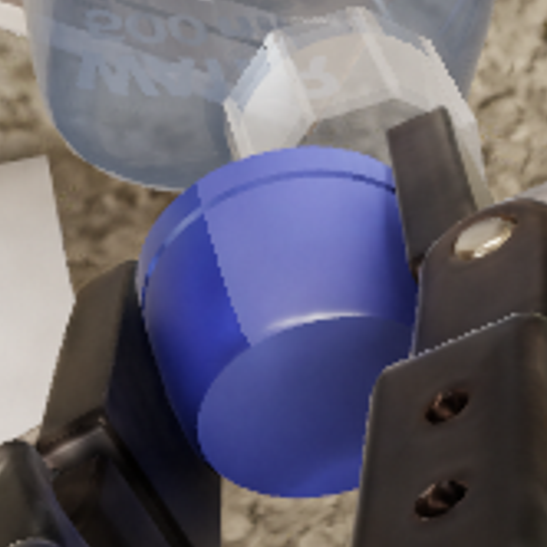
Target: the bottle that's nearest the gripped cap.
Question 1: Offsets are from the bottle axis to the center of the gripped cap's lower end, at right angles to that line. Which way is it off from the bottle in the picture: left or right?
Left
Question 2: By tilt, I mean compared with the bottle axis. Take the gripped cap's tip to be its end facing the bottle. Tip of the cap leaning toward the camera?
Yes
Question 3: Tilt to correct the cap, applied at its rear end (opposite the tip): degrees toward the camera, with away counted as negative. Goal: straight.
4°
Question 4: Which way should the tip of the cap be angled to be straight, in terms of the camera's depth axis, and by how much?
Away from the camera, 4°
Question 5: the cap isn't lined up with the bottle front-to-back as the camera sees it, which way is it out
back, away from the camera
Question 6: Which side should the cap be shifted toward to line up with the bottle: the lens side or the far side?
the lens side
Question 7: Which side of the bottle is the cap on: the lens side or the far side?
the far side
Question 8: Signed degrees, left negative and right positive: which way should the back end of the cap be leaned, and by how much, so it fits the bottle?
+2°
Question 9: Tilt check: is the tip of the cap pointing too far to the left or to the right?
right
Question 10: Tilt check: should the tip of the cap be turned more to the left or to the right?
left
